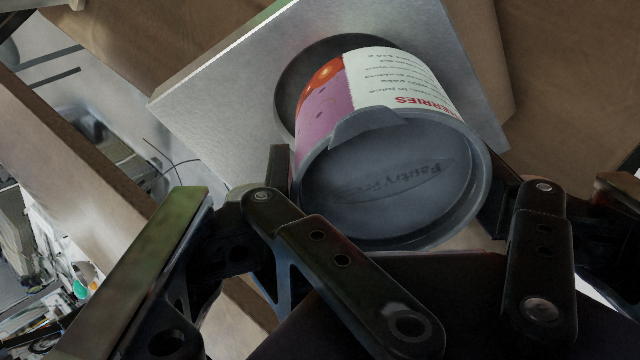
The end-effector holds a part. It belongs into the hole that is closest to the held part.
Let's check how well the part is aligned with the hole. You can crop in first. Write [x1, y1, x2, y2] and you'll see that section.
[240, 0, 580, 340]
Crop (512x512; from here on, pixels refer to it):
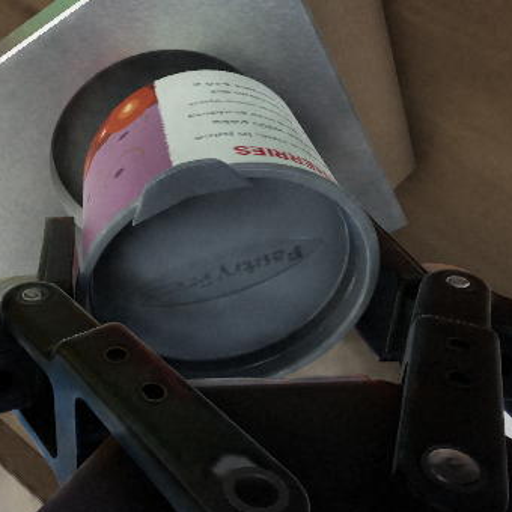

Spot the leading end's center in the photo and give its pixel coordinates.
x=192, y=173

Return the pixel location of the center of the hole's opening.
x=163, y=162

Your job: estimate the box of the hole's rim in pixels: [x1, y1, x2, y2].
[50, 50, 276, 253]

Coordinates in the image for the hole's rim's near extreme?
x=137, y=52

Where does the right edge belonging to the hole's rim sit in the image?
x=277, y=135

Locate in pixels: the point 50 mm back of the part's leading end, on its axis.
x=225, y=292

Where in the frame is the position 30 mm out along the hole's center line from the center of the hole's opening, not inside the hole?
x=174, y=220

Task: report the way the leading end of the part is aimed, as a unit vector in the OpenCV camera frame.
[-0.06, -0.65, 0.76]

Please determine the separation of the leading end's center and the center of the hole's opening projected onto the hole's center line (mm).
5.0 mm

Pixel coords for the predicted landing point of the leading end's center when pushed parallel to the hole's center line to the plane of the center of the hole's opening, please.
x=190, y=164

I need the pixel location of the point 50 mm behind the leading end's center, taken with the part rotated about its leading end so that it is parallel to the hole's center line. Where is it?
x=221, y=285

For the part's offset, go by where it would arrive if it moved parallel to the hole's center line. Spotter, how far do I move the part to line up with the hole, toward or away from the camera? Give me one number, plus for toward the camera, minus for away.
+2.6 mm

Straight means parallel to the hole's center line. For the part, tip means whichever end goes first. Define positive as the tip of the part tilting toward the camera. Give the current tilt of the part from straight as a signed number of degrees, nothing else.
3

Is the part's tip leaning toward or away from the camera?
It's leaning toward the camera.
